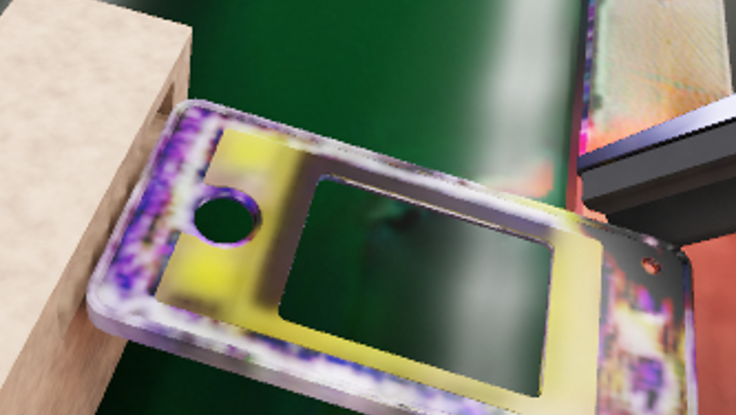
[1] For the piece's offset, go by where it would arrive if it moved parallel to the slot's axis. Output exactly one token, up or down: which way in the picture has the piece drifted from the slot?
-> up
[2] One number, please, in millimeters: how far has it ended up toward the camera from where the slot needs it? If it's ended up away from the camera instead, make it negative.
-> +3.9 mm
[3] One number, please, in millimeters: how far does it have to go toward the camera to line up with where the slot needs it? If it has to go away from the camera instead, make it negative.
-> -3.9 mm
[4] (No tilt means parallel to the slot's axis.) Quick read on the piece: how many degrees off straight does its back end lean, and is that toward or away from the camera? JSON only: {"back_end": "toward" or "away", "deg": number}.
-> {"back_end": "away", "deg": 2}
